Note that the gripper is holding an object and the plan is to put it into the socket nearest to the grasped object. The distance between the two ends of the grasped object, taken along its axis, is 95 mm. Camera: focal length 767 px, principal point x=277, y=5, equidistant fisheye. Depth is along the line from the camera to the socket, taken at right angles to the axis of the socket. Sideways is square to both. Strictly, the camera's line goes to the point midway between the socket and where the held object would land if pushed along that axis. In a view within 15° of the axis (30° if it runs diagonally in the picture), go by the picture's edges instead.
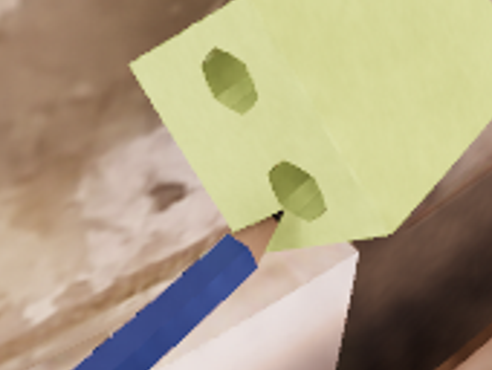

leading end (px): x=284, y=210
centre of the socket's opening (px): x=296, y=191
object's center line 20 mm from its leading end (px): x=195, y=293
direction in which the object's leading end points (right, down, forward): [0.60, -0.41, 0.68]
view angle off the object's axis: 56°
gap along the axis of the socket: 2.0 mm
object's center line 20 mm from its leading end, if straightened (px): x=192, y=290
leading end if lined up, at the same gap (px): x=288, y=199
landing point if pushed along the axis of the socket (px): x=292, y=202
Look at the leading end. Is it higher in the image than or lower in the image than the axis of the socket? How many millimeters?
0.9 mm lower
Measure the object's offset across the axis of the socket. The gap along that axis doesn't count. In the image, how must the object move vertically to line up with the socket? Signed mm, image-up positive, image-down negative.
+0.9 mm
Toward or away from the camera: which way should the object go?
Toward the camera
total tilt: 2°
